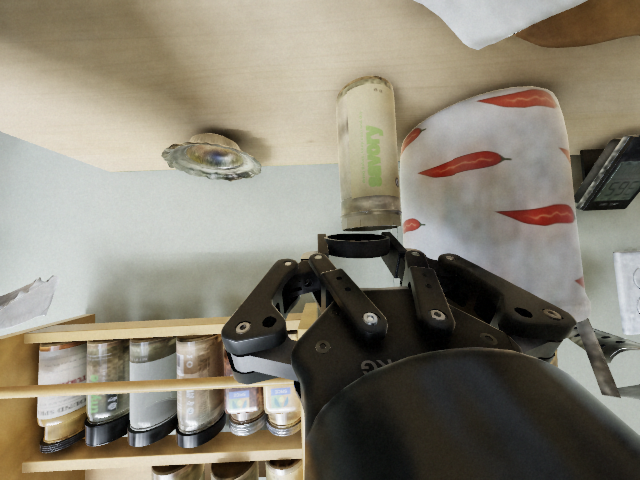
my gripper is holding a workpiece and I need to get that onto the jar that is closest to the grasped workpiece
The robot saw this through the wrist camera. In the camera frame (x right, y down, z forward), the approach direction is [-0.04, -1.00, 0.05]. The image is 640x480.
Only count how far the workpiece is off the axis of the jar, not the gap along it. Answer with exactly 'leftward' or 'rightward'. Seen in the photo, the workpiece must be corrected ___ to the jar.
rightward
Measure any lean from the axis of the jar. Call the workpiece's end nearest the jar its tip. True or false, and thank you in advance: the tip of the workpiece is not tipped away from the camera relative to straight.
True
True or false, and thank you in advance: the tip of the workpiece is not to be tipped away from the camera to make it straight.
False
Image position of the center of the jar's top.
(370, 228)
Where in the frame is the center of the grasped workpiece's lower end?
(356, 236)
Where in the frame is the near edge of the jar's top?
(371, 225)
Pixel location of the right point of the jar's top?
(400, 227)
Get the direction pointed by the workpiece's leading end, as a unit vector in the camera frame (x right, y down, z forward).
[-0.02, -0.99, -0.14]
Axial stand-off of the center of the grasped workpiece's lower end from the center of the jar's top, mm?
5 mm
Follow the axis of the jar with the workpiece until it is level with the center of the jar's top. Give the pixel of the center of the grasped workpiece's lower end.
(355, 229)
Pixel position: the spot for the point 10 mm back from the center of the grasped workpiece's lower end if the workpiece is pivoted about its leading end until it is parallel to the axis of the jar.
(356, 249)
